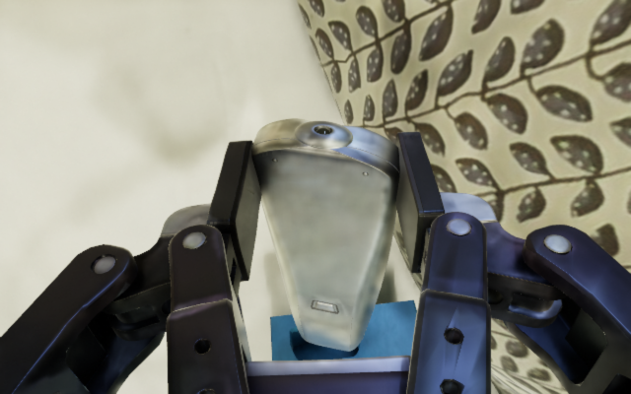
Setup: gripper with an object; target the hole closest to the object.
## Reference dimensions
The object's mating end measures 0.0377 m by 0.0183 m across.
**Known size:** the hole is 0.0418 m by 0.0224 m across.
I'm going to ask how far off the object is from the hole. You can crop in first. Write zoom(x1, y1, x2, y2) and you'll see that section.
zoom(170, 104, 460, 394)
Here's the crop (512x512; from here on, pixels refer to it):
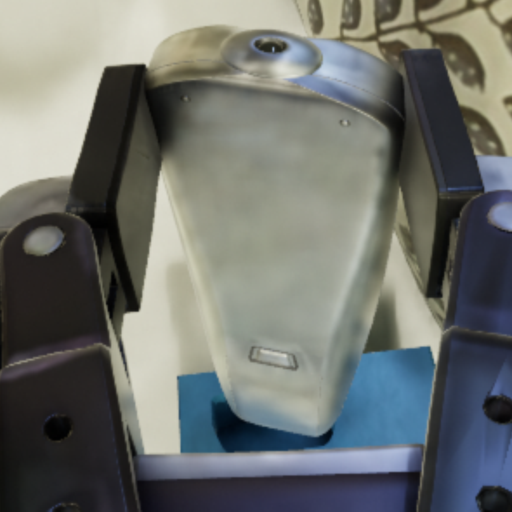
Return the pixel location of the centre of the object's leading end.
(284, 415)
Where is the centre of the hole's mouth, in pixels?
(275, 418)
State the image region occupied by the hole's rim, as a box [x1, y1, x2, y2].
[211, 382, 337, 455]
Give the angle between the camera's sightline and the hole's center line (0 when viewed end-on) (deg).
24
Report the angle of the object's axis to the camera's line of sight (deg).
19
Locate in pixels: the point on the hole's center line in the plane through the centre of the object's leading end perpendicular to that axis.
(274, 414)
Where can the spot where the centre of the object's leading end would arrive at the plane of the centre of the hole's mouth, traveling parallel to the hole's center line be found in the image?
(284, 419)
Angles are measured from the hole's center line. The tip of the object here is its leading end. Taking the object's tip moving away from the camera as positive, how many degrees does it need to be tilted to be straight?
-6°
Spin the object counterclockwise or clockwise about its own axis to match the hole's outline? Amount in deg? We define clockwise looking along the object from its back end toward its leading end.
20 degrees counterclockwise
